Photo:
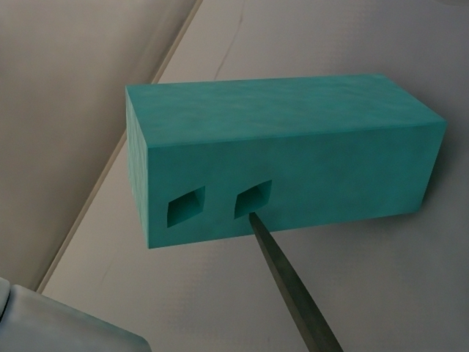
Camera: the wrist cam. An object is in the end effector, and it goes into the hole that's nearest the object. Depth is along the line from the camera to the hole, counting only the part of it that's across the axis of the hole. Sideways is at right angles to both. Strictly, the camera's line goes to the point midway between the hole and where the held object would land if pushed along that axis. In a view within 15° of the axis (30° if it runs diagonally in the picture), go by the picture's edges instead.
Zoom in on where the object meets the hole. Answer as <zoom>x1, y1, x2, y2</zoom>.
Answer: <zoom>160, 150, 320, 310</zoom>
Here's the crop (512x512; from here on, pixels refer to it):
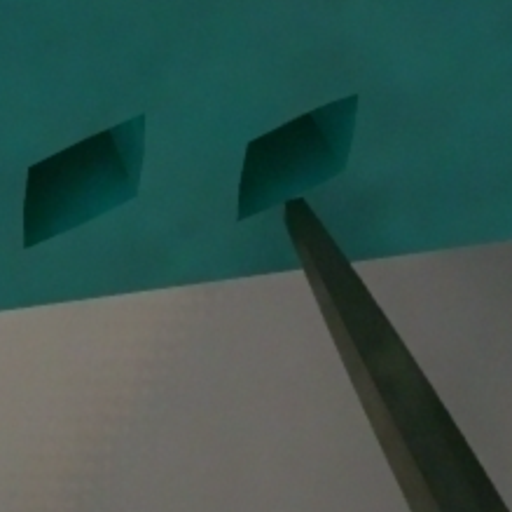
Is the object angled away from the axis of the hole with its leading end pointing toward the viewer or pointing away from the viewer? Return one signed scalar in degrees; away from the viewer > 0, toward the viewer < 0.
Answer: -5
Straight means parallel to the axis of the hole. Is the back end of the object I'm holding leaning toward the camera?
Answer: No.
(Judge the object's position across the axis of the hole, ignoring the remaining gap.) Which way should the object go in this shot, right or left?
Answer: It should go right.
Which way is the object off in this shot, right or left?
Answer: It's off to the left.
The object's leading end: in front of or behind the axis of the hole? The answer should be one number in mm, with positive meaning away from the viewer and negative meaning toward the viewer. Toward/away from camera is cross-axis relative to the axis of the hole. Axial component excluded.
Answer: 3.3
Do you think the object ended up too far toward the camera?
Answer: No
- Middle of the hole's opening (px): (297, 156)
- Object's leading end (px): (290, 205)
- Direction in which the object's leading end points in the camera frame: [-0.33, -0.59, 0.74]
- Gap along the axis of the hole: 0.9 mm
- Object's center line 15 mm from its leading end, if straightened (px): (358, 327)
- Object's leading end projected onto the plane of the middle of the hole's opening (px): (287, 198)
